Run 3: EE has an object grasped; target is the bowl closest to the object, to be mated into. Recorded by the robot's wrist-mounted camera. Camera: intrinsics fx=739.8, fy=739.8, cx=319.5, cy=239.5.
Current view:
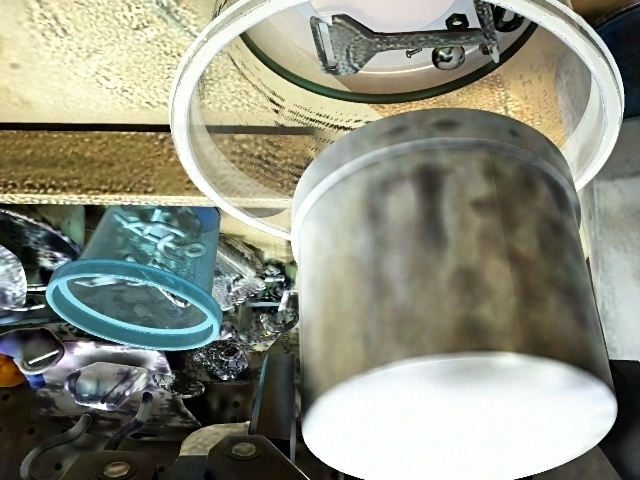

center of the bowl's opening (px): (387, 149)
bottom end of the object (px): (430, 213)
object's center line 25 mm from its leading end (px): (440, 294)
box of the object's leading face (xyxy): [292, 107, 573, 291]
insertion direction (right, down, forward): [0.03, -0.87, 0.48]
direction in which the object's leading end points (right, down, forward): [-0.01, -0.78, 0.62]
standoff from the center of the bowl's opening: 1.7 cm
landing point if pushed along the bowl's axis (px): (427, 156)
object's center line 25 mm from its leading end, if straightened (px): (434, 303)

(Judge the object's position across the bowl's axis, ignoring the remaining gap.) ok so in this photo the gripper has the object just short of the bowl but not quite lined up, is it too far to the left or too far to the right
too far to the right

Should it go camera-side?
Yes.

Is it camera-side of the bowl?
No.

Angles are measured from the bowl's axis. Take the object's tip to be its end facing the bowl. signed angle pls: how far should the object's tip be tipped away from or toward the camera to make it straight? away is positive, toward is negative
-9°

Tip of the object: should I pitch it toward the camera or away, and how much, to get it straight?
Toward, 9°

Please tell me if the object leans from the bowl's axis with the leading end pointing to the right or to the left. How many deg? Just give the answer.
left, 3°
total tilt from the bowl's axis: 10°
